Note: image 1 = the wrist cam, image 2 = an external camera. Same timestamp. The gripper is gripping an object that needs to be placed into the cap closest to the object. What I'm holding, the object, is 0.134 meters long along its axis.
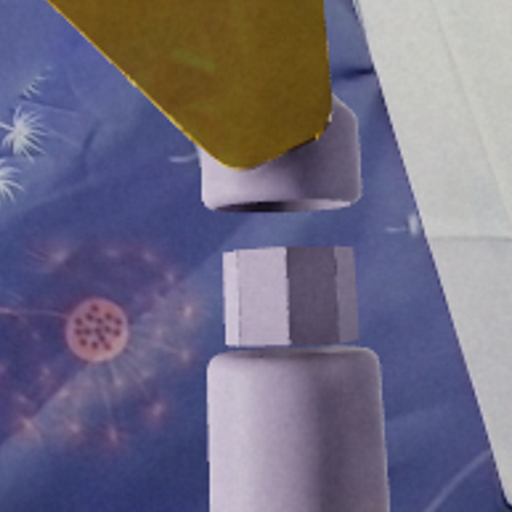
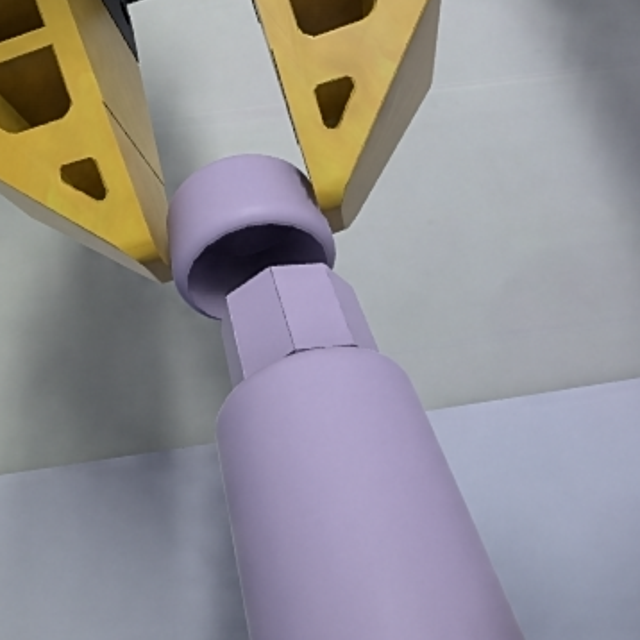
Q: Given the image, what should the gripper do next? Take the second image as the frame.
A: Move the object 2.3 mm to the left. Then guide it straight in.
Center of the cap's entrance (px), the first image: (282, 206)
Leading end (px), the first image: (288, 250)
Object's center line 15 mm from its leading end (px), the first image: (293, 373)
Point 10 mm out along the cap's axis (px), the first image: (285, 283)
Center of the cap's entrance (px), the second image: (257, 275)
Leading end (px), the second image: (286, 309)
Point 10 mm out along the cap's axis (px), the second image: (274, 340)
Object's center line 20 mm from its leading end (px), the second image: (335, 470)
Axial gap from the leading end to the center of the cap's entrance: 5.9 mm
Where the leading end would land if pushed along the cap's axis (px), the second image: (276, 272)
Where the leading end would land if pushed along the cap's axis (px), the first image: (286, 204)
